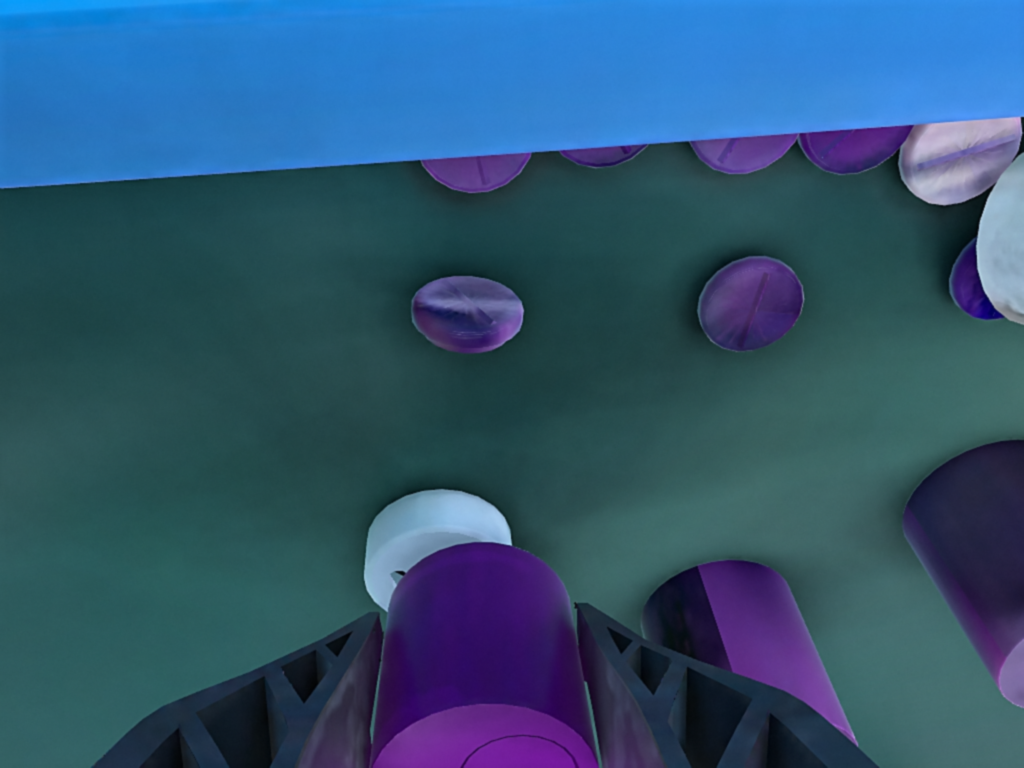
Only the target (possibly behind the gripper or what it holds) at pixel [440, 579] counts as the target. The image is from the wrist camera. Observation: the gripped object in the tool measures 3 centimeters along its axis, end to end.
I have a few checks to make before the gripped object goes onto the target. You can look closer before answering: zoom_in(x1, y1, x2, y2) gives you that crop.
zoom_in(270, 388, 650, 768)
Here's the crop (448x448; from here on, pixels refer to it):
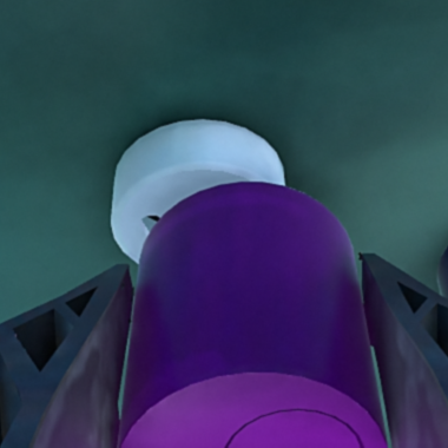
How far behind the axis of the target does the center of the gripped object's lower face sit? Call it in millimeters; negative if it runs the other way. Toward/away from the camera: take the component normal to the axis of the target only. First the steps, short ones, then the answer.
Leading end at (247, 268), target at (200, 225)
Gap along the axis ≈ 5.3 mm
Pushed straight on, it lands at (245, 235)
Its miss has a component of 12.3 px away from the viewer
Scale that way ≈ 5.1 px/mm
Offset = 12.3 / 5.1 = 2.4 mm
Final answer: +2.4
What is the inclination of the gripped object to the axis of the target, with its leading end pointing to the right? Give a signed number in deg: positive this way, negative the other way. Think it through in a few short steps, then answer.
Leading end at (247, 268)
20 mm back along its center line: (251, 393)
If it were straight, that would be at (255, 415)
The difference has a component of 4.3 px to the left
At about 9.12 px/mm, that's 4.3 / 9.12 = 0.5 mm
Its tail end leans asin(0.5 / 20) = 1° that way, so its leading end points to the right
Final answer: +1
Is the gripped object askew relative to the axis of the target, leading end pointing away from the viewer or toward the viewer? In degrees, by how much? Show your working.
If it were straight, the gripped object would be seen about 52° from end-on
It's seen about 41° from end-on
Its tail end leans 52 - 41 = 11° toward the viewer, so its leading end points away from the viewer
Final answer: 11° away
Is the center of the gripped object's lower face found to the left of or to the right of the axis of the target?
right
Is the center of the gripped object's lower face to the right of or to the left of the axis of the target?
right
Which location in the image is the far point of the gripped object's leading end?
(248, 349)
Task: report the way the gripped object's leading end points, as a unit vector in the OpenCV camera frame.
[-0.05, -0.43, 0.90]
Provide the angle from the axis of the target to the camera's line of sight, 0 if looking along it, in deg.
49
